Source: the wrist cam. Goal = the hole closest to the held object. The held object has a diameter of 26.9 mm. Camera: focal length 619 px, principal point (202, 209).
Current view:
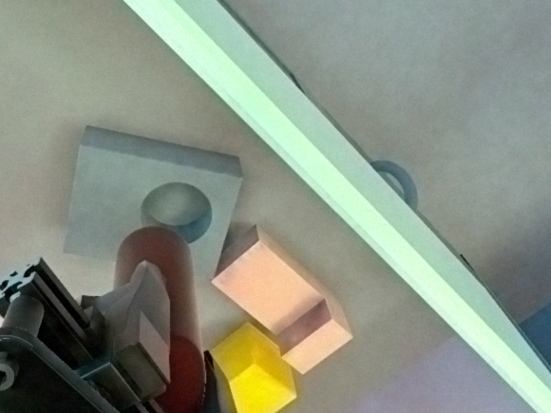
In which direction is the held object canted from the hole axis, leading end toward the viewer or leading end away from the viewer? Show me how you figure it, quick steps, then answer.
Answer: If it were straight, the held object would be seen about 32° from end-on
It's seen about 28° from end-on
Its rear end leans 32 - 28 = 4° toward the viewer, so its leading end points away from the viewer
Final answer: away

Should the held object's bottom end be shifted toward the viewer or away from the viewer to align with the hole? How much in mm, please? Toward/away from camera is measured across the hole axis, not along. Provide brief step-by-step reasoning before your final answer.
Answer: Leading end at (154, 259), hole at (176, 214)
Gap along the axis ≈ 26.4 mm
Pushed straight in, it lands at (156, 223)
Its miss has a component of 9.1 px away from the viewer
Scale that way ≈ 2.23 px/mm
Offset = 9.1 / 2.23 = 4.1 mm
Final answer: 4.1 mm toward
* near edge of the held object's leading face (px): (154, 225)
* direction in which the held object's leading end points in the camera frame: [-0.07, -0.40, 0.92]
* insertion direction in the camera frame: [-0.04, -0.46, 0.88]
